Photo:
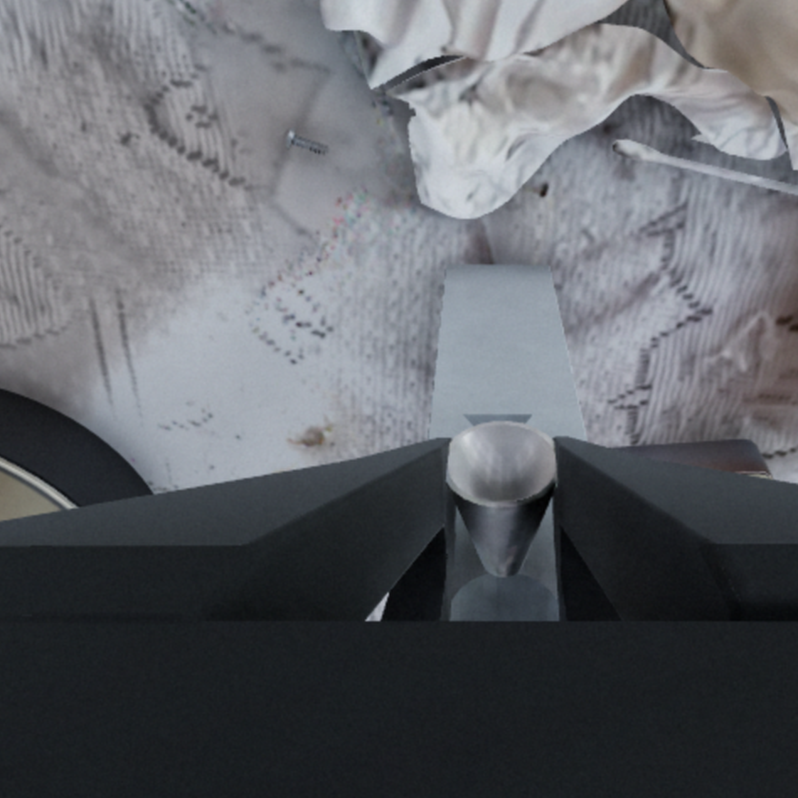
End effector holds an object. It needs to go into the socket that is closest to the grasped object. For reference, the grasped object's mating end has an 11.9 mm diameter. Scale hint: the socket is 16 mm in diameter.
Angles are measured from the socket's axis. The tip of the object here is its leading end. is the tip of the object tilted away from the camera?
yes

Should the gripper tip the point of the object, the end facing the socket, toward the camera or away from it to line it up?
Toward the camera

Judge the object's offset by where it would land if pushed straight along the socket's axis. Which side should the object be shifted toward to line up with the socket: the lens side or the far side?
the lens side
